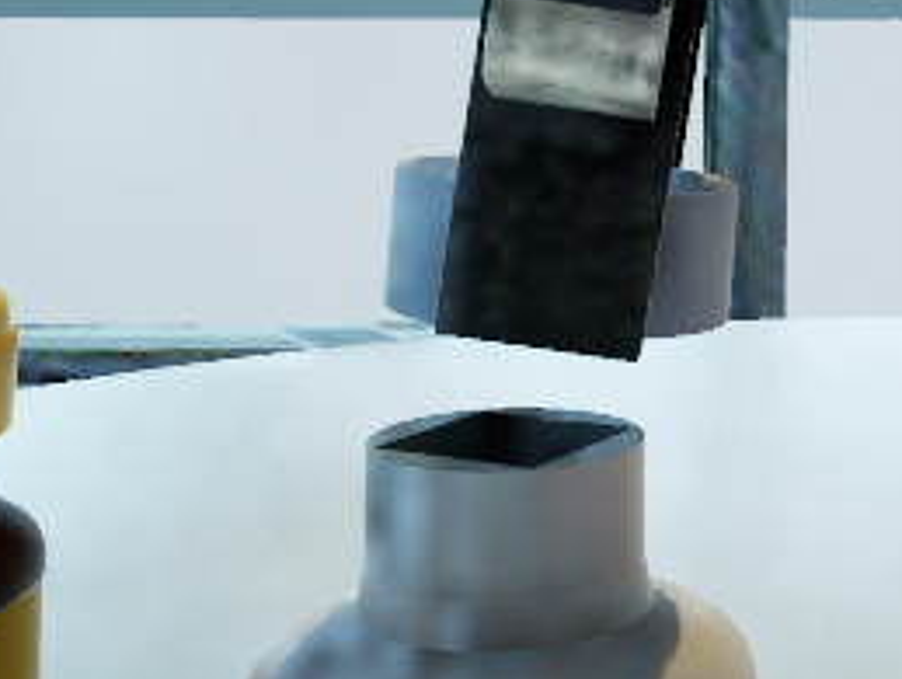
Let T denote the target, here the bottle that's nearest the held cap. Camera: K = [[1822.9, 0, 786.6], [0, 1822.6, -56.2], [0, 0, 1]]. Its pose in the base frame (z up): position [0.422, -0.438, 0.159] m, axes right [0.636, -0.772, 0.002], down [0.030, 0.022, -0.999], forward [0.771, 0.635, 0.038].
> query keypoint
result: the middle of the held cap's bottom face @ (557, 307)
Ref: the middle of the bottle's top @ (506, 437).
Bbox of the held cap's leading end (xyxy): [383, 279, 727, 340]
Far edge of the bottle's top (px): (508, 407)
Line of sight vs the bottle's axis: 77 deg
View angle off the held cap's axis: 80 deg
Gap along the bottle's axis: 13.6 mm
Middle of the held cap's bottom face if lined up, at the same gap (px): (507, 315)
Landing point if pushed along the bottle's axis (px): (557, 426)
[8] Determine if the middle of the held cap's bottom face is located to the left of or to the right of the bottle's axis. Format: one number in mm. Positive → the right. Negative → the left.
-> 5.7
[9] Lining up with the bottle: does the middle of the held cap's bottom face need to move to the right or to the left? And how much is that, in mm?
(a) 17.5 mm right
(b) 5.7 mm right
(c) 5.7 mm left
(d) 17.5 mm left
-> c
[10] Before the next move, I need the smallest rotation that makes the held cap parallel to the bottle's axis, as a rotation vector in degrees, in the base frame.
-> [-3, -3, 0]
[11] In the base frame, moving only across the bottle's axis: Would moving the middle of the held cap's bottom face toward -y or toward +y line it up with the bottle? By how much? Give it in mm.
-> +y, 0.5 mm
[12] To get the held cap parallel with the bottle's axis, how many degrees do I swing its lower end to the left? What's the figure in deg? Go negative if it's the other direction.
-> -4
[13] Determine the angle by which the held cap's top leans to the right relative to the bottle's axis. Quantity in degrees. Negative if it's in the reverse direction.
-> 4
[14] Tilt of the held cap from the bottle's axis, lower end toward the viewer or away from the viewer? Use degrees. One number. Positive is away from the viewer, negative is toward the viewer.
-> 1
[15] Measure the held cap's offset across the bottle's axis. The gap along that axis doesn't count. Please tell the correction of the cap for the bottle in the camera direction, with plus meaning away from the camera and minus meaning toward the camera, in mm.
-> -4.6 mm
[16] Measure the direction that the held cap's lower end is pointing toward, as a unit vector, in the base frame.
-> [-0.05, 0.05, -1.00]
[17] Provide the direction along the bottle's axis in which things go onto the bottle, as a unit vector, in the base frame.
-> [0.00, 0.00, -1.00]
